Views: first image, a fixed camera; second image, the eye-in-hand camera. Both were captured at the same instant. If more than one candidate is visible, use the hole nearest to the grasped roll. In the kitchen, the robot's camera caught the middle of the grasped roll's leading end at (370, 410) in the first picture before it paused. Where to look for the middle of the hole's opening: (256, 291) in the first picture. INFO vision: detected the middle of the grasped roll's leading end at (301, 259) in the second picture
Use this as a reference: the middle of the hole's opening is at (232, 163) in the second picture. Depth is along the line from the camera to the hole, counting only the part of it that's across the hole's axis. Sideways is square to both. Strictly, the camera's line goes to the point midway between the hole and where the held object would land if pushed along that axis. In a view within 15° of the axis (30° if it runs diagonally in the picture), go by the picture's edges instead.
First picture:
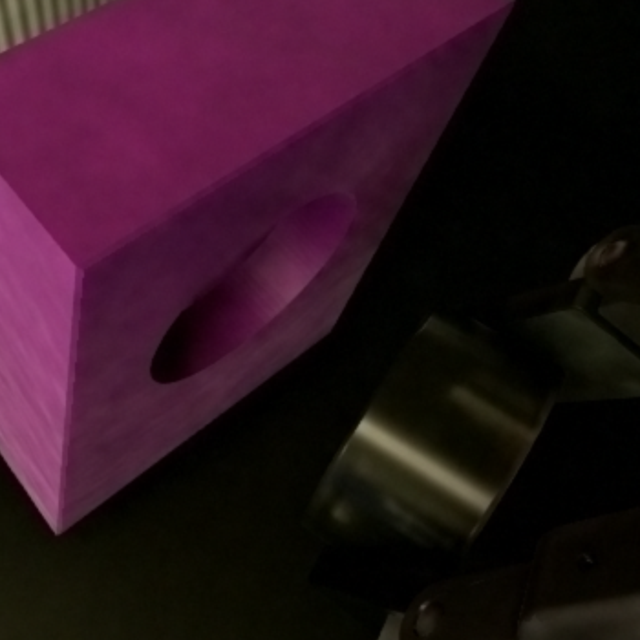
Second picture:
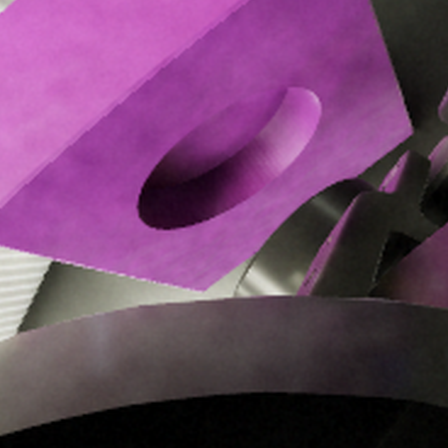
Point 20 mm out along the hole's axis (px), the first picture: (329, 369)
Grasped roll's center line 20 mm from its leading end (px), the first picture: (476, 480)
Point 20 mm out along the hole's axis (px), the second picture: (276, 227)
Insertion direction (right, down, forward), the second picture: [-0.55, -0.77, 0.31]
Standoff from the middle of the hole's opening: 29.9 mm
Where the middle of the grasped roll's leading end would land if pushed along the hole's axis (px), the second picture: (233, 162)
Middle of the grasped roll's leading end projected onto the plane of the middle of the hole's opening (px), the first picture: (257, 290)

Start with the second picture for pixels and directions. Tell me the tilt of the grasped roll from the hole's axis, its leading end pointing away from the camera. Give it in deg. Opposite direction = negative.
+7

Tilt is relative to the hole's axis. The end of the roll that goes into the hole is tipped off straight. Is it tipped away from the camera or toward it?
away

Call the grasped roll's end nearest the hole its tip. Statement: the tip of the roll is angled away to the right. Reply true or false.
false

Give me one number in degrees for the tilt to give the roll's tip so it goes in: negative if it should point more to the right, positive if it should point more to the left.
-13°
